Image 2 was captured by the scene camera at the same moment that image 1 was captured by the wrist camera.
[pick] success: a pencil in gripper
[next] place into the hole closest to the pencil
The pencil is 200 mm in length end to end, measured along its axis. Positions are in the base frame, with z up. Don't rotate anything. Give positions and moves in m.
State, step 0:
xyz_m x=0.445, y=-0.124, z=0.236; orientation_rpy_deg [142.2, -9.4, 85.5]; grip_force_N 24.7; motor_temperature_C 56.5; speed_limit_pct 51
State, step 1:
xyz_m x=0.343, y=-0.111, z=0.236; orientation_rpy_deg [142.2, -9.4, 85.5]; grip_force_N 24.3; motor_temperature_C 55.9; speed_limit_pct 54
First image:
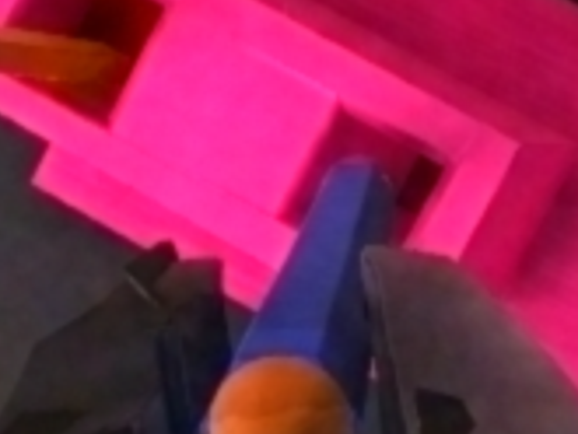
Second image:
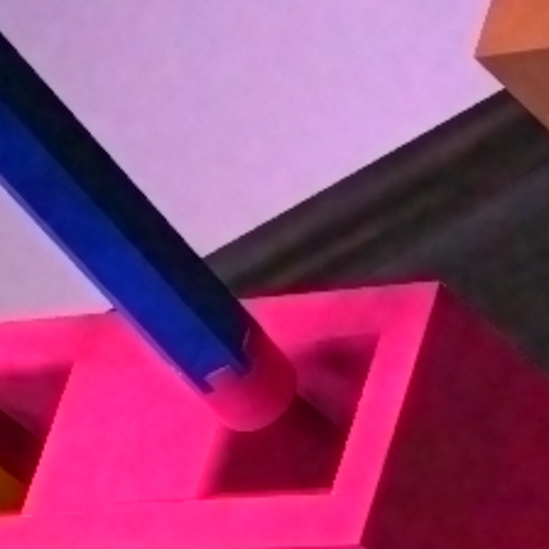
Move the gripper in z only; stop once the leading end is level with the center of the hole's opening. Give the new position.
x=0.343, y=-0.111, z=0.231

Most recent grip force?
24.3 N

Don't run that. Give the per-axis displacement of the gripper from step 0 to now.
x=-0.102, y=0.013, z=0.000
